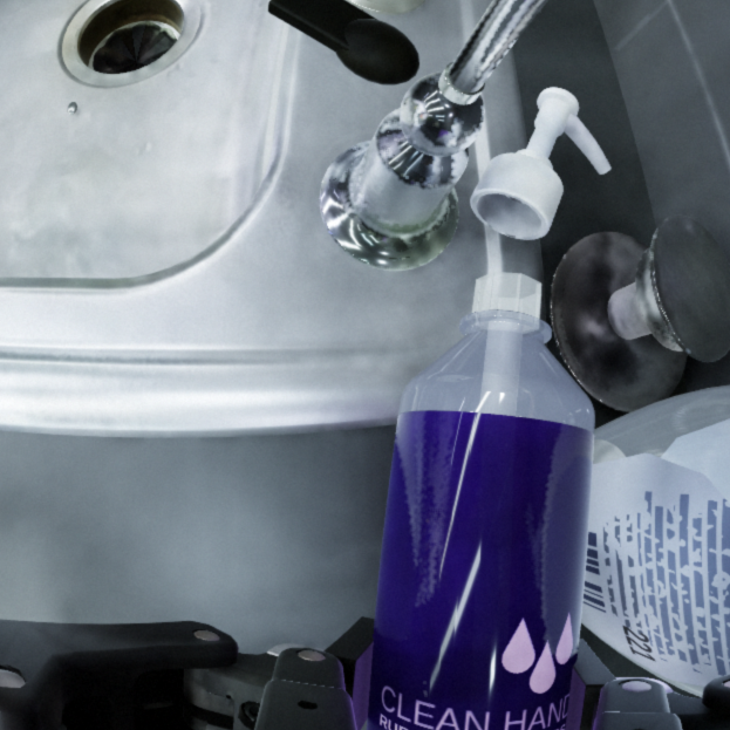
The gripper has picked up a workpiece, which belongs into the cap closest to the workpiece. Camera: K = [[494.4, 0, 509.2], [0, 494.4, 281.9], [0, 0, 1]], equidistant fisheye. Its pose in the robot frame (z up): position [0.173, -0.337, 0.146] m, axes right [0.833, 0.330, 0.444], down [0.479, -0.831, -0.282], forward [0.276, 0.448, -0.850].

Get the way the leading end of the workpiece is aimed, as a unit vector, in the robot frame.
[-0.24, 0.97, -0.07]

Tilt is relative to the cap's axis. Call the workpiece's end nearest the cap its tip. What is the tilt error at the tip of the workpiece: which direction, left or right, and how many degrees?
Left, 15°

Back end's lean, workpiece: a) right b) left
a

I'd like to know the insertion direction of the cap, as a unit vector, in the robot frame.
[0.00, 1.00, 0.05]

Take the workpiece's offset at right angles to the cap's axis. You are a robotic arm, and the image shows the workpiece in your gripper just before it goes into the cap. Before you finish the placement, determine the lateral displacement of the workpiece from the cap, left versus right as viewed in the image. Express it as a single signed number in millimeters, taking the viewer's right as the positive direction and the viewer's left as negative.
+7.9 mm

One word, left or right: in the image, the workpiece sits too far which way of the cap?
right

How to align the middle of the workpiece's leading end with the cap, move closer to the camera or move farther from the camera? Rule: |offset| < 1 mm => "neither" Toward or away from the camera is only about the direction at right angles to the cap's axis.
neither

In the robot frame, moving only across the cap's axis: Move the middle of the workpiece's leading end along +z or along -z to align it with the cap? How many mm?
1.7 mm -z

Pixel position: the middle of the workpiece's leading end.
(509, 287)

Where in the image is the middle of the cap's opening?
(508, 216)

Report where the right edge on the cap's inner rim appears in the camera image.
(541, 230)

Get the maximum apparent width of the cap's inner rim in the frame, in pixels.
70

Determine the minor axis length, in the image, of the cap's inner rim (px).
36

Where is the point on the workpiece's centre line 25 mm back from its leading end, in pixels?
(500, 377)

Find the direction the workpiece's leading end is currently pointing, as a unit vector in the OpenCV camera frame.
[0.09, -0.90, 0.43]

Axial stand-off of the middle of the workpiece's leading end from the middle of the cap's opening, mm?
19.9 mm

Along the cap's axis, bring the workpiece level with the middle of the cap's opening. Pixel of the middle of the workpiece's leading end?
(533, 228)

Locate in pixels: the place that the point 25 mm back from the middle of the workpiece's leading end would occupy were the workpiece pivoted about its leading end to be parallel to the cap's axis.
(474, 371)
